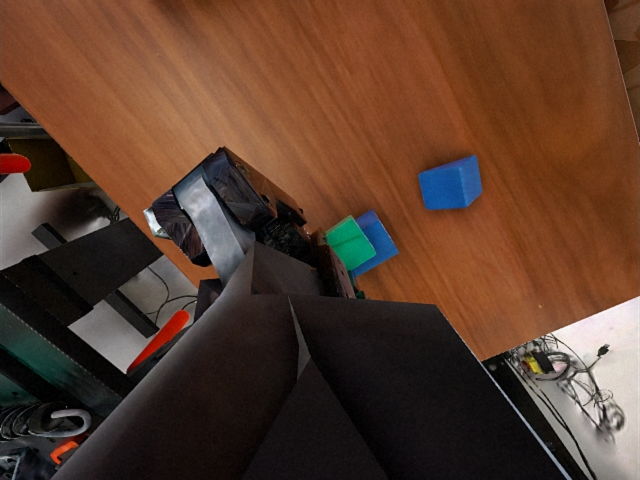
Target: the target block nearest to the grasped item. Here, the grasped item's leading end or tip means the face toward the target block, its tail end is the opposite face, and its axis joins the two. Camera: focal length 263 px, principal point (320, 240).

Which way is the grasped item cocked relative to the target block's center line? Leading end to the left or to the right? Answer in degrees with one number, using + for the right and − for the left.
-0.4

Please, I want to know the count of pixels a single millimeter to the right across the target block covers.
1.4

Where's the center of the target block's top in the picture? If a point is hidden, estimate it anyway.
(351, 258)

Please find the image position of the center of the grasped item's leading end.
(325, 255)

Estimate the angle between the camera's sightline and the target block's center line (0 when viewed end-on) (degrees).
25.9

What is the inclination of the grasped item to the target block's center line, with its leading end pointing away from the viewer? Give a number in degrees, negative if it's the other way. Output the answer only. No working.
6.2

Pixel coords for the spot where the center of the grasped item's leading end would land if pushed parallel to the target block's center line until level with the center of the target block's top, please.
(325, 253)

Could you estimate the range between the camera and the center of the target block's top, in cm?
18.6 cm

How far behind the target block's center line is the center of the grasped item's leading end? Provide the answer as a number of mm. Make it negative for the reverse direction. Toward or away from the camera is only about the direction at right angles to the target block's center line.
-5.0

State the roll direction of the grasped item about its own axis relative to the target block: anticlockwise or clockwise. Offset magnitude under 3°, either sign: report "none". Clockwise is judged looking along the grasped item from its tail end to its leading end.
none

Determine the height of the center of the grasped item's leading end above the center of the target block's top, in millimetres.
4.2
